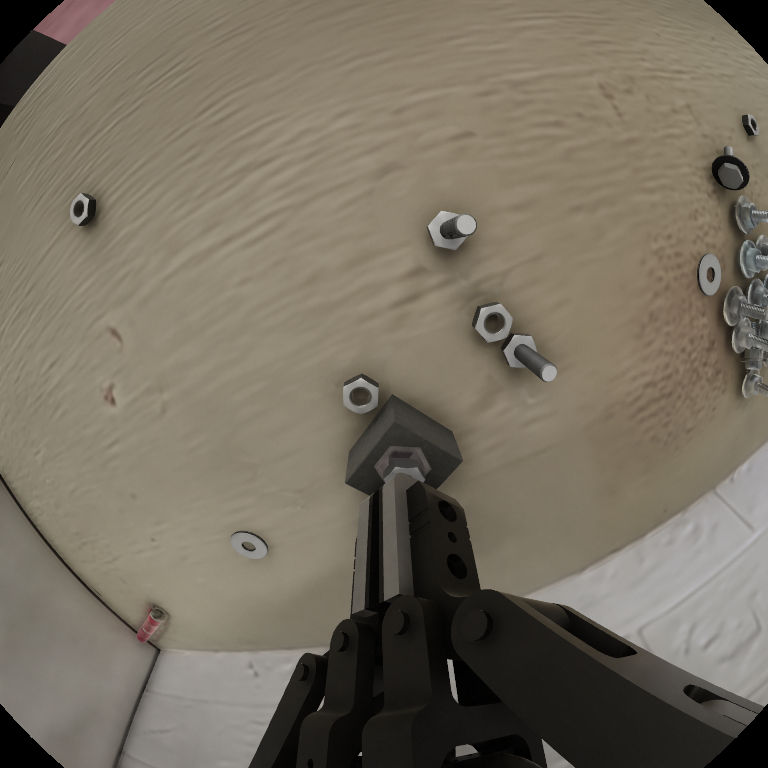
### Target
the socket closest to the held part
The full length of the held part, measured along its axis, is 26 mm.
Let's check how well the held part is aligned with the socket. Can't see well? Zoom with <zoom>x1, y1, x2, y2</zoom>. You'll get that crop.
<zoom>350, 430, 450, 530</zoom>
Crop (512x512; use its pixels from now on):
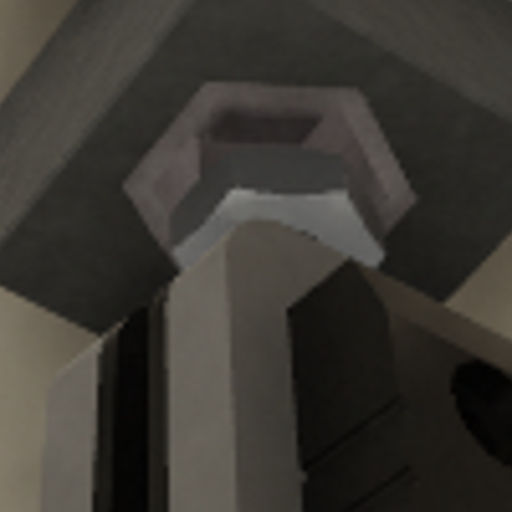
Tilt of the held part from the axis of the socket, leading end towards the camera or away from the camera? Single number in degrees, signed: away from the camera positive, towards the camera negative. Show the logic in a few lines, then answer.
If it were straight, the held part would be seen about 36° from end-on
It's seen about 47° from end-on
Its tail end leans 47 - 36 = 11° away from the camera, so its leading end points towards the camera
Answer: -11
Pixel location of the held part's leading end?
(276, 211)
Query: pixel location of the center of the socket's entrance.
(270, 193)
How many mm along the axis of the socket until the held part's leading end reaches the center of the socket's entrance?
2.3 mm
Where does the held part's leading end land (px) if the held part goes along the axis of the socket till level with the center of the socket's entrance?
(273, 190)
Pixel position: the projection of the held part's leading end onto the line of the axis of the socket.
(273, 213)
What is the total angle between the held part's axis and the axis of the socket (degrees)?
11
